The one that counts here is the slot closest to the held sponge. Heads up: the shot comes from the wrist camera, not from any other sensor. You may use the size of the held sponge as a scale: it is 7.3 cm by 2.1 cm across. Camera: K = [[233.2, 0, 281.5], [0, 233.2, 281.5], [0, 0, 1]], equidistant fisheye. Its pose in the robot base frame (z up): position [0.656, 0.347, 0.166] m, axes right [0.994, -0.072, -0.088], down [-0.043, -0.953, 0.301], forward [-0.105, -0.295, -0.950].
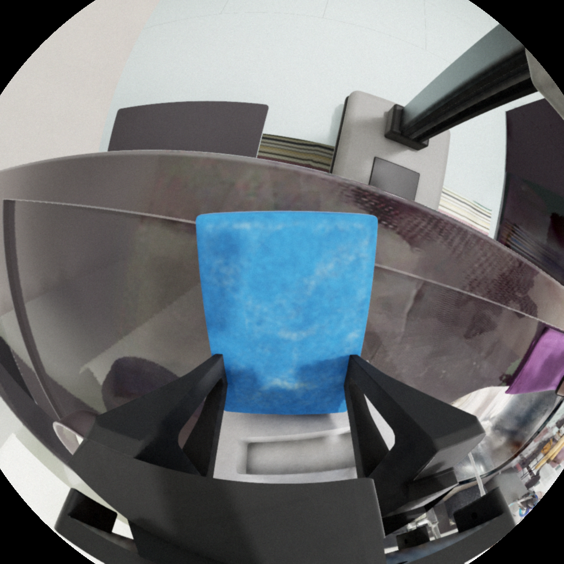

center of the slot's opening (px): (298, 453)
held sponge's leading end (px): (285, 403)
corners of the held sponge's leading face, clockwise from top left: (229, 389), (341, 390), (347, 413), (223, 412)
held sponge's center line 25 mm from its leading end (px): (285, 373)
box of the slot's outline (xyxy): [235, 424, 368, 473]
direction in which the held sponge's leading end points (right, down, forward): [0.00, 0.95, 0.32]
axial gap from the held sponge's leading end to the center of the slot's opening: 11.8 mm
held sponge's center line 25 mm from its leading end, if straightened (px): (272, 385)
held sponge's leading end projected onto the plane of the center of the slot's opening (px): (290, 409)

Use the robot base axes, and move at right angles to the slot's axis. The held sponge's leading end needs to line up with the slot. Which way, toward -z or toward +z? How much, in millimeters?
+z, 28.5 mm

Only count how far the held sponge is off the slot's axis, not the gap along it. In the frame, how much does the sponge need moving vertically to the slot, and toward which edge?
30.4 mm, toward the bottom edge

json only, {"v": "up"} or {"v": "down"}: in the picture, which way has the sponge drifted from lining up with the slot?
{"v": "up"}

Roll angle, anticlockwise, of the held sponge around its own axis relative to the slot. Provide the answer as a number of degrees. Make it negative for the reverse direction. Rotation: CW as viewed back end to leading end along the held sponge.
+1.1

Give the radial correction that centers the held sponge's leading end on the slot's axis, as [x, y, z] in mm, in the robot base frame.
[6.0, -9.8, 28.5]

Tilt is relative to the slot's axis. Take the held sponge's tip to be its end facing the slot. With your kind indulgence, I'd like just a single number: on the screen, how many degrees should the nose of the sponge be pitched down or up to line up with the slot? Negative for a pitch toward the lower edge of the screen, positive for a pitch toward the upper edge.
+19.1°

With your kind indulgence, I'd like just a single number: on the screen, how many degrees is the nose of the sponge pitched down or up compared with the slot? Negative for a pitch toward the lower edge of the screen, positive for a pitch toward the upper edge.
-19.1°

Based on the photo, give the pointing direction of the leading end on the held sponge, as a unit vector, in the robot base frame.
[-0.07, -1.00, -0.02]

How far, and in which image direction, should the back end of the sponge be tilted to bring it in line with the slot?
14.8° to the left

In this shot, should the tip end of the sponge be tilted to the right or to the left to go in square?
It should be tilted to the right.
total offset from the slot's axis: 30.7 mm
